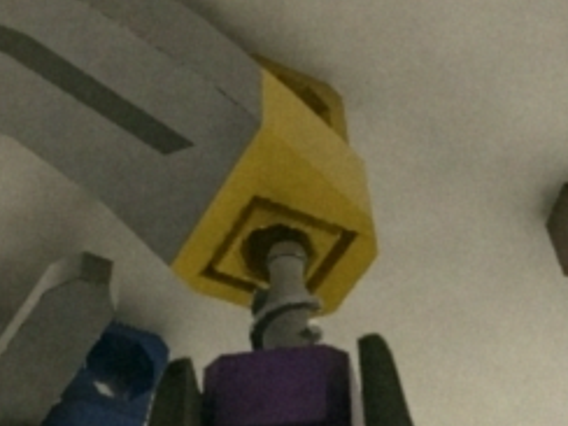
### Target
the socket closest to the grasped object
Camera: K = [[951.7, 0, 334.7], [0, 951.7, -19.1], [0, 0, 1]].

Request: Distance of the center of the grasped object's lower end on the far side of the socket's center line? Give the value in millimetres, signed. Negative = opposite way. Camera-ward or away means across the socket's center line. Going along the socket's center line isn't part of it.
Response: -3.5
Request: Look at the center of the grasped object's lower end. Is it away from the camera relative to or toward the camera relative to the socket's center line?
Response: Toward
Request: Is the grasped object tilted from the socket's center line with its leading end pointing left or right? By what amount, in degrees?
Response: 3 deg right
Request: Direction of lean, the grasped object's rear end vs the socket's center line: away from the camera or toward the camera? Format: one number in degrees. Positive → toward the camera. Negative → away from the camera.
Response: -10
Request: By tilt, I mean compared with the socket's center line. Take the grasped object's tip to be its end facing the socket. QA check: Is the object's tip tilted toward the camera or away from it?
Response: The tip is tilted 10° toward the camera.
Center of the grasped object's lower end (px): (287, 248)
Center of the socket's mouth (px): (276, 254)
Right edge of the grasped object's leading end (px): (305, 248)
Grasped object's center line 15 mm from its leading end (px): (286, 332)
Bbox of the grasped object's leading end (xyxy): [268, 237, 305, 259]
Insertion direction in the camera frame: [-0.08, -0.49, 0.87]
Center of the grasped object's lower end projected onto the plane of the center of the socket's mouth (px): (286, 238)
